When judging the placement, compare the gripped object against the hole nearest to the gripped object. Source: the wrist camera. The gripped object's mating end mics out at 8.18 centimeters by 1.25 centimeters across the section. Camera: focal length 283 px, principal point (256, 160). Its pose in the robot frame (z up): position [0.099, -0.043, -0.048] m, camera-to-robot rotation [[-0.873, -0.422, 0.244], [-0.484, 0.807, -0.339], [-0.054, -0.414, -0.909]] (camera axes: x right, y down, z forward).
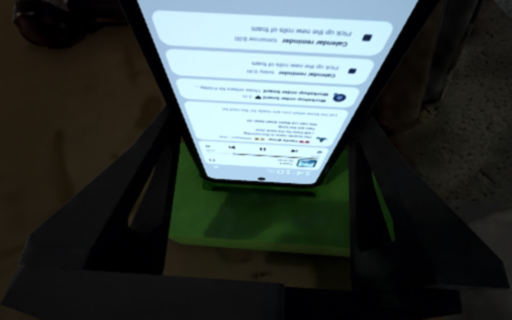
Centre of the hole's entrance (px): (261, 184)
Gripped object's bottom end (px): (261, 179)
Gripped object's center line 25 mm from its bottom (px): (262, 164)
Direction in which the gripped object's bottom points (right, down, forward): [0.00, 0.42, 0.91]
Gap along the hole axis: 2.6 mm
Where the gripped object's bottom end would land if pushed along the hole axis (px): (261, 180)
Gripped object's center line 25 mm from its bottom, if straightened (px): (259, 164)
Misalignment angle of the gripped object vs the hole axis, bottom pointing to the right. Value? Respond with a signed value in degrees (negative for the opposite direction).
-3.4
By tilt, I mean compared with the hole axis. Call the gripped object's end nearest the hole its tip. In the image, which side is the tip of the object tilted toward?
Left
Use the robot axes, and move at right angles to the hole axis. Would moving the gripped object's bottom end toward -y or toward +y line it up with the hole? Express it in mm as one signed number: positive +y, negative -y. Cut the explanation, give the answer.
2.8
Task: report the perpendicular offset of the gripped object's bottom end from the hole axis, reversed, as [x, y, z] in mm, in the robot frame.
[-1.4, 2.8, 0.0]
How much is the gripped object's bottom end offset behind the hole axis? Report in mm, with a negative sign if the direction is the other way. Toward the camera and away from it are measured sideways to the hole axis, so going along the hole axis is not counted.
3.1
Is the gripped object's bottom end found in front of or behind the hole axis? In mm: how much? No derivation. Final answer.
3.1 mm behind
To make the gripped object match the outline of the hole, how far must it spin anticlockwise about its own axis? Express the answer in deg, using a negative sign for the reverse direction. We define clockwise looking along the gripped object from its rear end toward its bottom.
-1.0
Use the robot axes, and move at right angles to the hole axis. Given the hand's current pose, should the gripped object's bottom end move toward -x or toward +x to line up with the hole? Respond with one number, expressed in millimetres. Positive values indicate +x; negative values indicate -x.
-1.4
